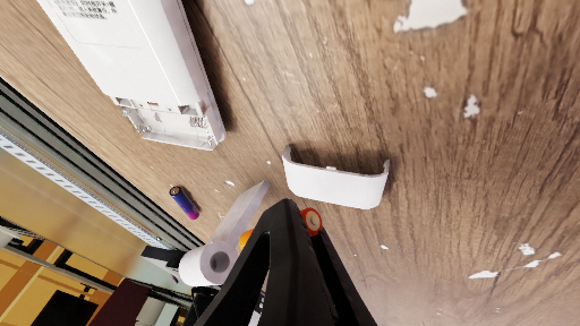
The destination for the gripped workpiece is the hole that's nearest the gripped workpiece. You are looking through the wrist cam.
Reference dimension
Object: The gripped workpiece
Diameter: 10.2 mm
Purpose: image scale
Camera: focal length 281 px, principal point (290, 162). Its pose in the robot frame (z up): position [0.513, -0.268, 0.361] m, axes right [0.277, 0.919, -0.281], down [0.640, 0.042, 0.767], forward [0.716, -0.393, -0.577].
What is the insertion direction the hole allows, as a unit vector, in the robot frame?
[0.59, -0.81, 0.00]
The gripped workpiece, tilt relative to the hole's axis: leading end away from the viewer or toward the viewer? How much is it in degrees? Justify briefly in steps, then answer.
Leading end at (247, 242)
30 mm back along its center line: (289, 228)
If it were straight, that would be at (283, 231)
The difference has a component of 6.8 px away from the viewer
At about 2.06 px/mm, that's 6.8 / 2.06 = 3.3 mm
Its tail end leans asin(3.3 / 30) = 6° that way, so its leading end points toward the viewer
So: 6° toward
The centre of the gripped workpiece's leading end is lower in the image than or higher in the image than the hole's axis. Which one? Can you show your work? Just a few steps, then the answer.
Leading end at (247, 242), hole at (220, 261)
Gap along the axis ≈ 32.4 mm
Pushed straight in, it lands at (220, 250)
Its miss has a component of 11.2 px toward the top of the picture
Scale that way ≈ 1.88 px/mm
Offset = 11.2 / 1.88 = 6.0 mm
So: higher
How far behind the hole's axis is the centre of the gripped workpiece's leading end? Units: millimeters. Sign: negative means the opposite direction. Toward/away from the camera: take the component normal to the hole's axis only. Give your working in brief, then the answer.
Leading end at (247, 242), hole at (220, 261)
Gap along the axis ≈ 32.4 mm
Pushed straight in, it lands at (220, 250)
Its miss has a component of 2.1 px away from the viewer
Scale that way ≈ 1.76 px/mm
Offset = 2.1 / 1.76 = 1.2 mm
So: 1.2
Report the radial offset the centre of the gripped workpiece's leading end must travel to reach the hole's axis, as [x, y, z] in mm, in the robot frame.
[2.1, 1.5, 5.5]
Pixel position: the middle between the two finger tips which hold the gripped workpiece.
(294, 222)
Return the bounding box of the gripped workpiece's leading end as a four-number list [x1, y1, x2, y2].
[238, 231, 256, 253]
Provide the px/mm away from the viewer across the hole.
1.8
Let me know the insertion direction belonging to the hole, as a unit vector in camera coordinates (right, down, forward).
[-0.58, 0.35, 0.74]
